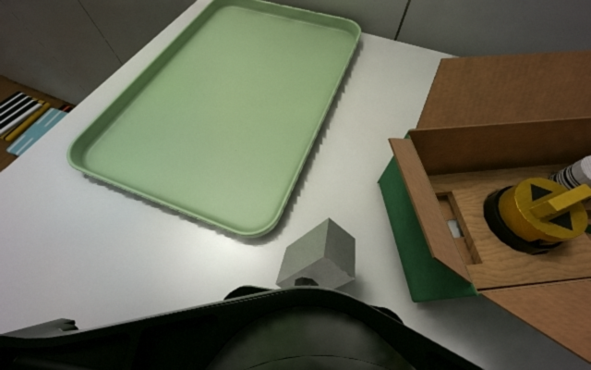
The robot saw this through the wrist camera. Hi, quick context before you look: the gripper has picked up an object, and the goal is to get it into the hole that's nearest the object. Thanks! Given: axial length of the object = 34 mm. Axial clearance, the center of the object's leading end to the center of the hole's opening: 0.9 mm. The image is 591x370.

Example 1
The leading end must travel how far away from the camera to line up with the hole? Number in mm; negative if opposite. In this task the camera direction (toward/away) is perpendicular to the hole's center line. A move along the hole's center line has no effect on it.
3.3
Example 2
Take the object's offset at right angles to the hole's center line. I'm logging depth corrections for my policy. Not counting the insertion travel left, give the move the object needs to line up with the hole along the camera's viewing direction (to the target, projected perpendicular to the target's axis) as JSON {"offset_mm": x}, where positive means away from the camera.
{"offset_mm": 3.3}
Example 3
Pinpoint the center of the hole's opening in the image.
(306, 285)
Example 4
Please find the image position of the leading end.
(310, 284)
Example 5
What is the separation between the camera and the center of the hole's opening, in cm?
18.3 cm
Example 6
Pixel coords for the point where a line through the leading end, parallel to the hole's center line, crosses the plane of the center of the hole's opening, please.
(310, 283)
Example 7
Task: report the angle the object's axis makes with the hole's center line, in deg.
2.0°
